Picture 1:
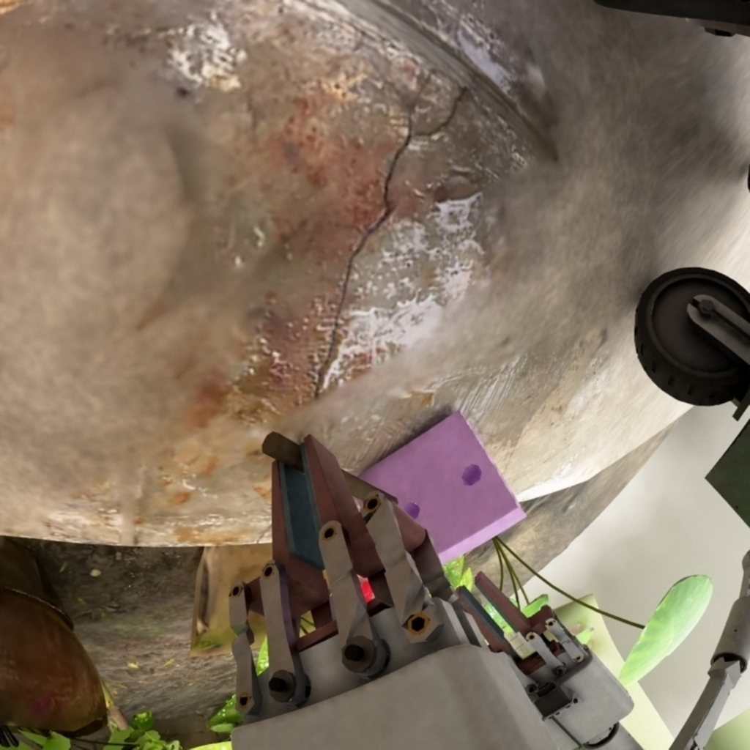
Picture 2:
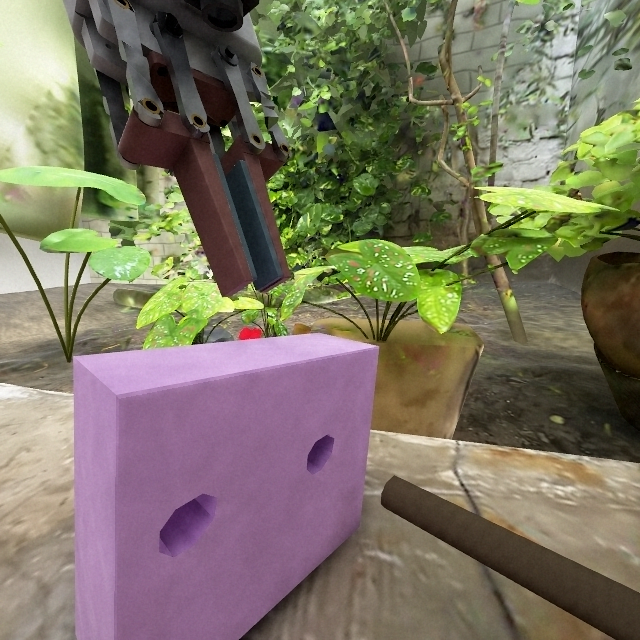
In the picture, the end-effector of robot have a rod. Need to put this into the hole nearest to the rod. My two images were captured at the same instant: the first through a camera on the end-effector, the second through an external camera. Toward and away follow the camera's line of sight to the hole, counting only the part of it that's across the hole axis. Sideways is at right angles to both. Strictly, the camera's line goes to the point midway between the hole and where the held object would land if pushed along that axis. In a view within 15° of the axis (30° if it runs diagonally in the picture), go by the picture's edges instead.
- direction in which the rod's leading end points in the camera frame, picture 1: [0.44, 0.47, 0.76]
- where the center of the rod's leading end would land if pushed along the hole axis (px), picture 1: [409, 512]

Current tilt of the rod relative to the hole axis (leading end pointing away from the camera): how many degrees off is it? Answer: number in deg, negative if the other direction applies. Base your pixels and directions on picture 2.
4.0

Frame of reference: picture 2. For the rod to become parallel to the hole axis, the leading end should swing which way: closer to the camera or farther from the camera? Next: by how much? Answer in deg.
closer, 4.0 degrees
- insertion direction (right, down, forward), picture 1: [0.49, 0.49, 0.72]
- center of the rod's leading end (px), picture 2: [389, 490]
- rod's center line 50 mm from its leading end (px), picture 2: [567, 583]
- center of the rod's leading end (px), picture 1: [391, 504]
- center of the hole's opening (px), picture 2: [321, 453]
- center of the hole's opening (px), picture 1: [409, 512]
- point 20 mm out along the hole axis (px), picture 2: [360, 475]
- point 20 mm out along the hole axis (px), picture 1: [398, 507]
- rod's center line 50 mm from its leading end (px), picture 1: [358, 488]
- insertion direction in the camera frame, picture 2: [-0.75, -0.14, 0.65]
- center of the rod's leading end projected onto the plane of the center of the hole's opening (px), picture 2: [321, 453]

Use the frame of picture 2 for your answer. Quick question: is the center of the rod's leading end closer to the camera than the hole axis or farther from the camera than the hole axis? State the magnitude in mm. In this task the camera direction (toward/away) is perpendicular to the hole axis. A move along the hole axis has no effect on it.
0.0 mm

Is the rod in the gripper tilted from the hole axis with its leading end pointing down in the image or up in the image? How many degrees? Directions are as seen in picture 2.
down, 1.2 degrees

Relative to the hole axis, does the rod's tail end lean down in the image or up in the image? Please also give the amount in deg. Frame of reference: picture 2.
up, 1.2 degrees
